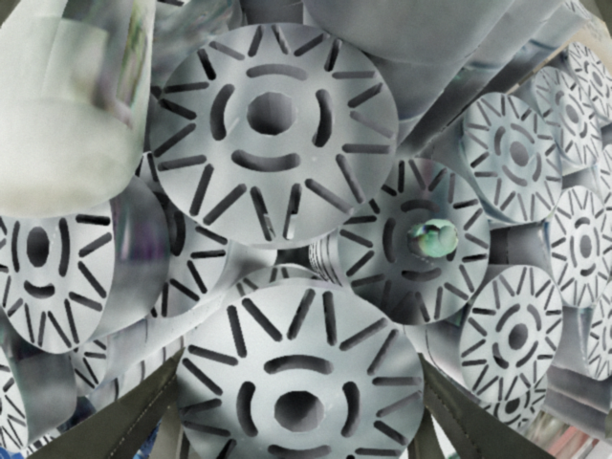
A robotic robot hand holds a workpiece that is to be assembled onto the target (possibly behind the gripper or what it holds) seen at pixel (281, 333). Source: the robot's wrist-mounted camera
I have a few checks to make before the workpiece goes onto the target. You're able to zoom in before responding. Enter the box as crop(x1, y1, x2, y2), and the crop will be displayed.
crop(140, 189, 410, 459)
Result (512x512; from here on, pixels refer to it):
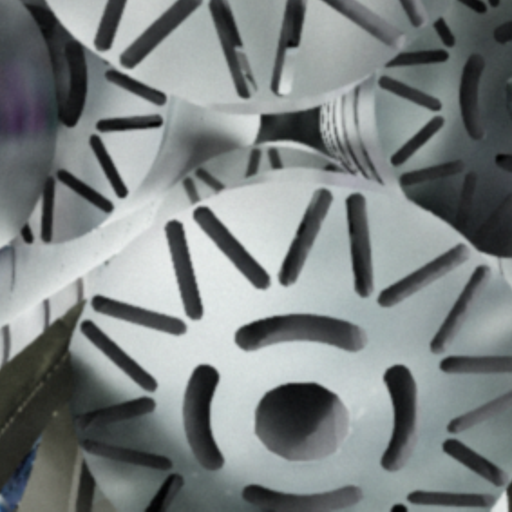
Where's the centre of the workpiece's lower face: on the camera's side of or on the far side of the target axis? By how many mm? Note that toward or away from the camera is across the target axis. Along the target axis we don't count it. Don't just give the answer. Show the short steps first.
Leading end at [305, 336], target at [269, 273]
Gap along the axis ≈ 41.9 mm
Pushed straight on, it lands at [305, 285]
Its miss has a component of 7.5 px away from the camera
Scale that way ≈ 3.29 px/mm
Offset = 7.5 / 3.29 = 2.3 mm
So: 2.3 mm to the far side
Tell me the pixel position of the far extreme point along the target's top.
[255, 387]
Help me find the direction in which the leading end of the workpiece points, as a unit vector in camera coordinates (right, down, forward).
[0.00, 0.11, 0.99]
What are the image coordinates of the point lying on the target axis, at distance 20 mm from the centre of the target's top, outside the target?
[264, 292]
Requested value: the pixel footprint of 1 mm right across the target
3.5
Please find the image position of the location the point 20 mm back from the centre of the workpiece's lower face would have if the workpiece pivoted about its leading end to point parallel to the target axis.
[305, 373]
